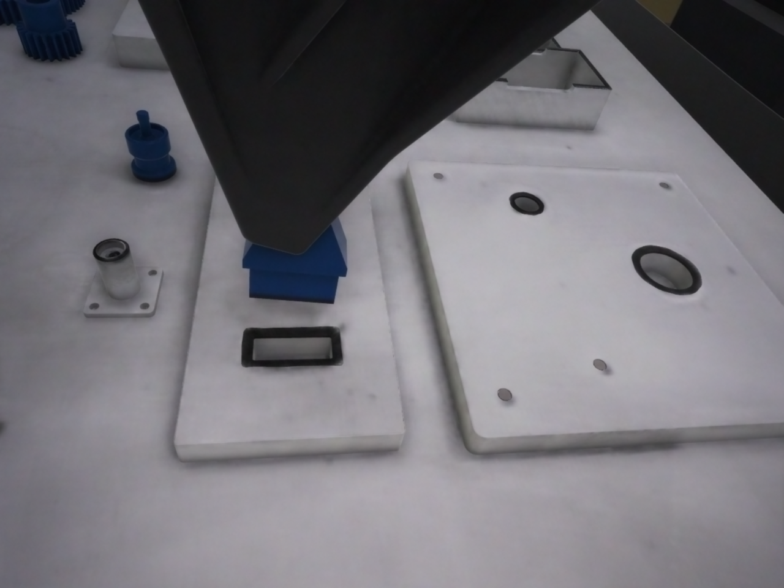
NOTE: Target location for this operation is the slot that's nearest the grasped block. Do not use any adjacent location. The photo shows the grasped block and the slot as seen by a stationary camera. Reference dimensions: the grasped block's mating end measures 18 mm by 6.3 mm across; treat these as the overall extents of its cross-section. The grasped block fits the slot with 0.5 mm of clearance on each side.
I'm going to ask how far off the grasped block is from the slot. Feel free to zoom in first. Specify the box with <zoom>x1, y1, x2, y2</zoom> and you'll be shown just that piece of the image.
<zoom>210, 260, 360, 410</zoom>
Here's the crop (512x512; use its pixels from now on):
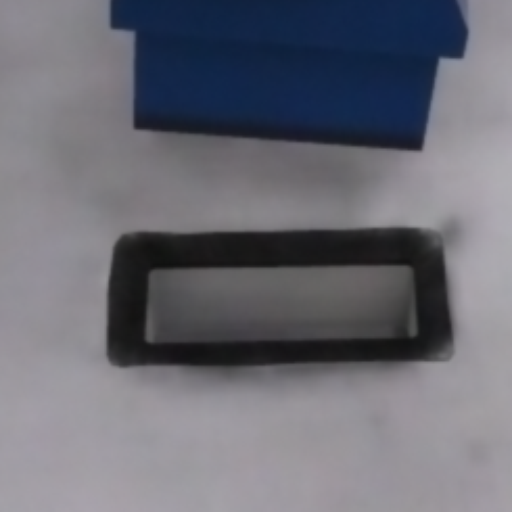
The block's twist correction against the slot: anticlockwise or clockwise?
The twist correction is anticlockwise.
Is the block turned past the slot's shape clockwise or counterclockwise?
clockwise
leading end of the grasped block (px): (282, 104)
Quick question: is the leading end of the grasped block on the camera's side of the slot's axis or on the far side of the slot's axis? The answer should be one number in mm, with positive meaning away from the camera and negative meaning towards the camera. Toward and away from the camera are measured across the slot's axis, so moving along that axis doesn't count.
1
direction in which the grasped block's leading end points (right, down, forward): [-0.20, 0.67, 0.71]
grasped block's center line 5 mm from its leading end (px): (287, 49)
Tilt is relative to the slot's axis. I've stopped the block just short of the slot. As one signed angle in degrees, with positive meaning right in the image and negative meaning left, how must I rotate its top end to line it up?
-4°
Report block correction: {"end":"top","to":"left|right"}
{"end":"top","to":"left"}
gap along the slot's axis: 20 mm
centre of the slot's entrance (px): (282, 299)
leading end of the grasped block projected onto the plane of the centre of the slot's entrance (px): (282, 294)
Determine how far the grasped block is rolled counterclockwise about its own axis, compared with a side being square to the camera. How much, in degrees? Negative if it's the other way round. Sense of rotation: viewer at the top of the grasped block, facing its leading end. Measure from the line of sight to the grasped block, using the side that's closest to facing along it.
1
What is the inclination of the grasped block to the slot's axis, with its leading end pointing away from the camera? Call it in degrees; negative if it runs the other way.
0
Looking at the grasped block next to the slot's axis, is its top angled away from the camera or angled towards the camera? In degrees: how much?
0°
